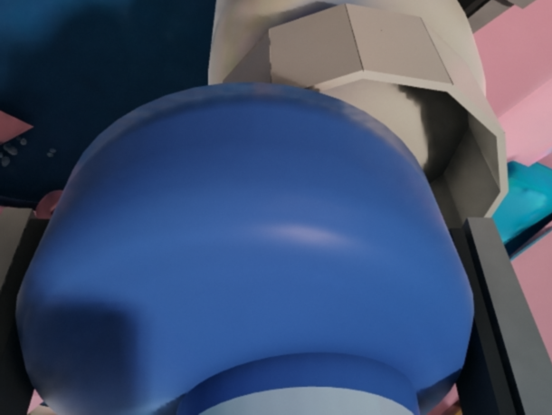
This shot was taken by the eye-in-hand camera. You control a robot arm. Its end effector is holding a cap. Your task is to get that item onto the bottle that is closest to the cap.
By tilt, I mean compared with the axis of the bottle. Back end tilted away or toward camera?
toward
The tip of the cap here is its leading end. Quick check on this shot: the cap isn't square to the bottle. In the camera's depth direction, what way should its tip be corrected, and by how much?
Toward the camera, 2.4°
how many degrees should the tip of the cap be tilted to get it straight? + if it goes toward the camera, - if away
+2.4°
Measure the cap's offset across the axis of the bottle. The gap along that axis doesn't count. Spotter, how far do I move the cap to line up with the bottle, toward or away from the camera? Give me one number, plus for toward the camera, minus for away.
-2.4 mm
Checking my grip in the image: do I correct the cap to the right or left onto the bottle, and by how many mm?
Right, 19.0 mm
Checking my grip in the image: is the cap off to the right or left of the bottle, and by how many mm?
Left, 19.0 mm
